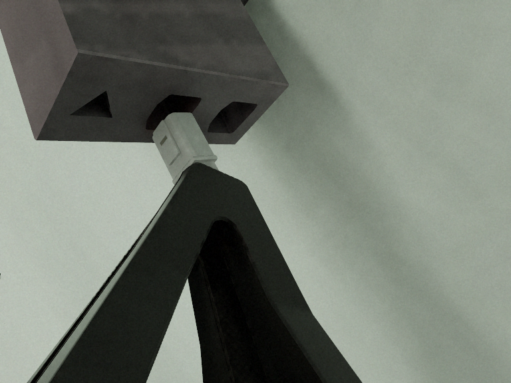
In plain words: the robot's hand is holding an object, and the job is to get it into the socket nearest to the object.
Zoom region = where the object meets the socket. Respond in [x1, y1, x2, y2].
[120, 60, 240, 180]
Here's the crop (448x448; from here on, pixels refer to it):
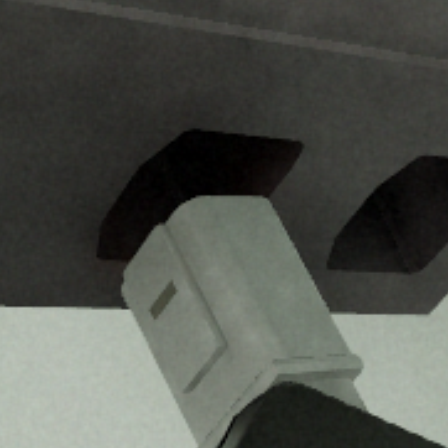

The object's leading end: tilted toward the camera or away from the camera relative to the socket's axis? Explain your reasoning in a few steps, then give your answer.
If it were straight, the object would be seen about 58° from end-on
It's seen about 61° from end-on
Its tail end leans 61 - 58 = 3° away from the camera, so its leading end points toward the camera
Final answer: Toward

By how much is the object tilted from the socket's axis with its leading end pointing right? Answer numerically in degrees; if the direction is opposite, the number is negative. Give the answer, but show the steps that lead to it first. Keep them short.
Leading end at [189, 247]
10 mm back along its center line: [252, 367]
If it were straight, that would be at [243, 368]
The difference has a component of 8.2 px right
At about 15.29 px/mm, that's 8.2 / 15.29 = 0.5 mm
Its tail end leans asin(0.5 / 10) = 3° that way, so its leading end points left
Final answer: -3

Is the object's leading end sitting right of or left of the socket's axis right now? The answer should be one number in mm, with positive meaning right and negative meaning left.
-1.5

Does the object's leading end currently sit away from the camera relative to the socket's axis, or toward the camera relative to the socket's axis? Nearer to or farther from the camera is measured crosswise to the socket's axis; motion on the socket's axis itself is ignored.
Away

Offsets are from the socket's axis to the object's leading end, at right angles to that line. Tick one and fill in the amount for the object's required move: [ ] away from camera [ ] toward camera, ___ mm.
Toward camera, 1.6 mm
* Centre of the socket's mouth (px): [193, 200]
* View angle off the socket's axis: 57 degrees
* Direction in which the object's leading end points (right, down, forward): [-0.46, -0.83, 0.30]
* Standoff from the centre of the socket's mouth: 2.2 mm
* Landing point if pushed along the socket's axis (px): [178, 221]
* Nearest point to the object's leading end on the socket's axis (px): [205, 226]
